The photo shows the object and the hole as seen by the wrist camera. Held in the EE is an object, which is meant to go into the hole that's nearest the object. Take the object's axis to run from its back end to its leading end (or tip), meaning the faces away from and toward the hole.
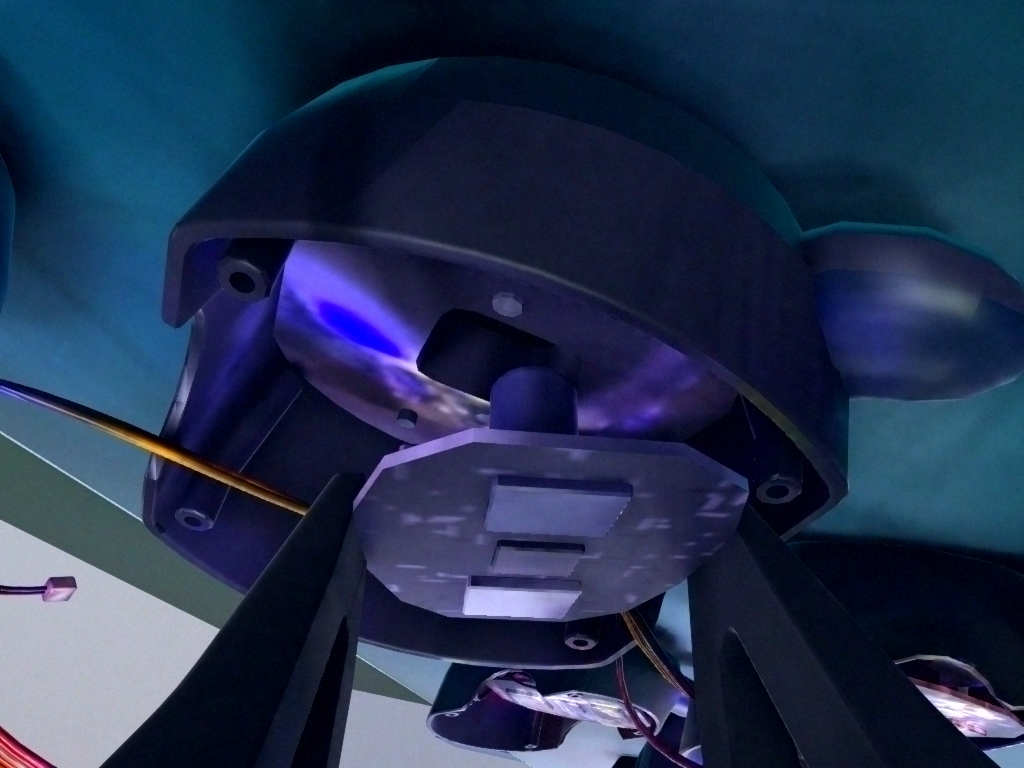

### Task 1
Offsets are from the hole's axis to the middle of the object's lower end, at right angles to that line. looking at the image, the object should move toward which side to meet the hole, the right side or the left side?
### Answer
the left side
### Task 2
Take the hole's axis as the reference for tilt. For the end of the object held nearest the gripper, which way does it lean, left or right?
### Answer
right
